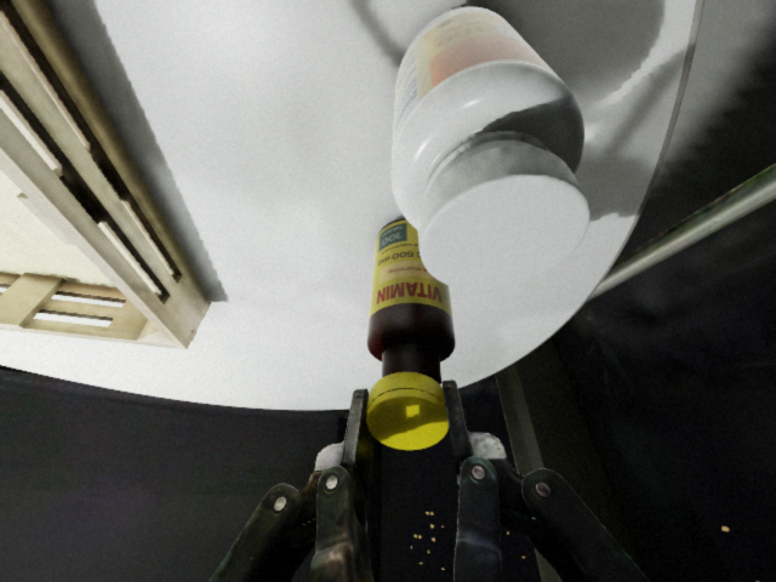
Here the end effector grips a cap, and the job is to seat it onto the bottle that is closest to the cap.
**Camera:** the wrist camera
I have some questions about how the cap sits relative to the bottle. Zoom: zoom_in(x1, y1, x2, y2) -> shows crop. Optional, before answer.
zoom_in(350, 310, 490, 450)
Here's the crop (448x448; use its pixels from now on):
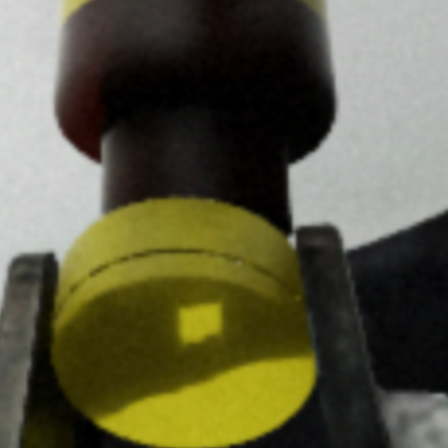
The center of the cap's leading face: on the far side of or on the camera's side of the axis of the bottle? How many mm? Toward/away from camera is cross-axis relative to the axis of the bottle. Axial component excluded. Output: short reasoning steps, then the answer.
Leading end at x=183, y=289, bottle at x=194, y=231
Gap along the axis ≈ 9.2 mm
Pushed straight on, it lands at x=182, y=232
Its miss has a component of 0.7 px away from the camera
Scale that way ≈ 1.93 px/mm
Offset = 0.7 / 1.93 = 0.4 mm
Answer: far side, 0.4 mm
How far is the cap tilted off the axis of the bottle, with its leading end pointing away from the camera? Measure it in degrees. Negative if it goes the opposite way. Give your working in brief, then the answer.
If it were straight, the cap would be seen about 76° from end-on
It's seen about 49° from end-on
Its rear end leans 76 - 49 = 27° towards the camera, so its leading end points away from the camera
Answer: 27
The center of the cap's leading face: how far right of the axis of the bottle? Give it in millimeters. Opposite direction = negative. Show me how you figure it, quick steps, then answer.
Leading end at x=183, y=289, bottle at x=194, y=231
Gap along the axis ≈ 9.2 mm
Pushed straight on, it lands at x=182, y=232
Its miss has a component of 12.2 px left
Scale that way ≈ 6.03 px/mm
Offset = 12.2 / 6.03 = 2.0 mm
Answer: -2.0
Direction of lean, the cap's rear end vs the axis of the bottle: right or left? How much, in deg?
0 degrees
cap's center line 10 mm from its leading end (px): x=183, y=343
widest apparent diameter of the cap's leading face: 250 px
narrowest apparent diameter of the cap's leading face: 174 px
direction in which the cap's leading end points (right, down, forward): [0.06, -0.47, 0.88]
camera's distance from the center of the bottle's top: 15.5 cm
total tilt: 26 degrees
